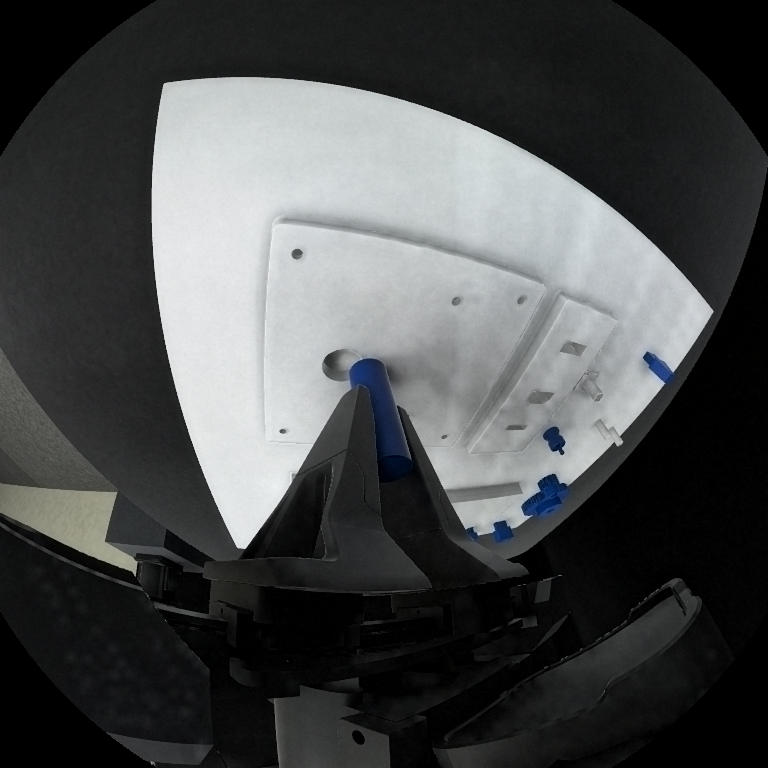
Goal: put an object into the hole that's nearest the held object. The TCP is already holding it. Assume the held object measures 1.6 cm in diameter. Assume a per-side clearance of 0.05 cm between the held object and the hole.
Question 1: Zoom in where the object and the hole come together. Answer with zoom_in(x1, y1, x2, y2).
zoom_in(290, 300, 470, 480)
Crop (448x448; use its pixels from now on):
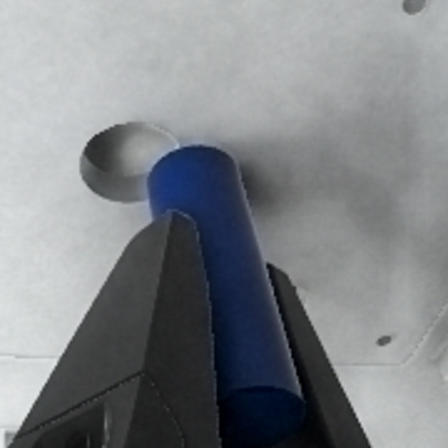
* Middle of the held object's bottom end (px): [193, 180]
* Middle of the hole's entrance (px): [131, 165]
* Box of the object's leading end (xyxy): [146, 143, 239, 215]
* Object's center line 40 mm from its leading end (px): [233, 369]
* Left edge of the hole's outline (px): [81, 172]
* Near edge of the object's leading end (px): [189, 144]
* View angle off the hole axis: 40°
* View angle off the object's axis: 40°
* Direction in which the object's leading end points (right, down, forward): [-0.17, -0.66, 0.73]
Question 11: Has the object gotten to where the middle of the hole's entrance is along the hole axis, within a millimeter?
Yes
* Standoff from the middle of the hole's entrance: 0.4 mm
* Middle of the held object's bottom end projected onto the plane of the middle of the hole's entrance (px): [192, 179]
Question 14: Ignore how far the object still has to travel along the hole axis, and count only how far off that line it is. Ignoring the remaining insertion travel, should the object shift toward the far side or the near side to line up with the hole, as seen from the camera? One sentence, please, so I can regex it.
It should shift toward the near side.
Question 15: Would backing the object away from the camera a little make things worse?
Yes
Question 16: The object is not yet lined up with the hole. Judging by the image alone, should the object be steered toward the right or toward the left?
Toward the left
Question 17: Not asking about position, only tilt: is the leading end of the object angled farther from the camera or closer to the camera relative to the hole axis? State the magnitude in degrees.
Farther, 1°
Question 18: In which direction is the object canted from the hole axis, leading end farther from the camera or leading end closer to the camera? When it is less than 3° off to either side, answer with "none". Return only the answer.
none
